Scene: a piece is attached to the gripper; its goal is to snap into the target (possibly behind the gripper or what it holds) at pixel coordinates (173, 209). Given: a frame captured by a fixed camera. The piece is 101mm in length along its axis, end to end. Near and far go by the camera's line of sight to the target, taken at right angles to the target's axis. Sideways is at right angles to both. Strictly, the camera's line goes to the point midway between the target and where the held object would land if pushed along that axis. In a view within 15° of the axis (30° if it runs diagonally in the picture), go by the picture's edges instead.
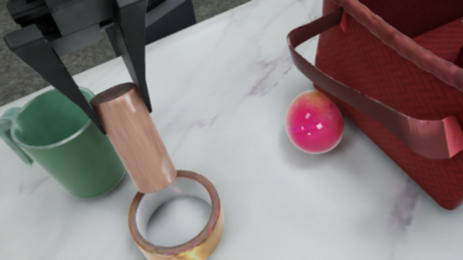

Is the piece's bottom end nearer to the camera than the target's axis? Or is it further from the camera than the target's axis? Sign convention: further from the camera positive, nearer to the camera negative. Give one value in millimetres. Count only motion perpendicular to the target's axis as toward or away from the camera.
+30.6

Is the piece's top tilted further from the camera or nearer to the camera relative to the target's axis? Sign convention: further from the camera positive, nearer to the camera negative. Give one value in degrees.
+22

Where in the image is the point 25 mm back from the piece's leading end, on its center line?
(147, 160)

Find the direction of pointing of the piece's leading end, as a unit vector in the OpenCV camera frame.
[0.28, 0.84, 0.46]

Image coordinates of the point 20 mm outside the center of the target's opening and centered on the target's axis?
(168, 199)

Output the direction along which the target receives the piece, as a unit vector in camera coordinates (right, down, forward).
[0.10, 0.66, 0.75]

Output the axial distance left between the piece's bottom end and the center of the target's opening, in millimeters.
15.6 mm

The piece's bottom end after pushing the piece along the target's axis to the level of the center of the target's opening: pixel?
(161, 187)

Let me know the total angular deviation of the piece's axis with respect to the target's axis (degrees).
22°
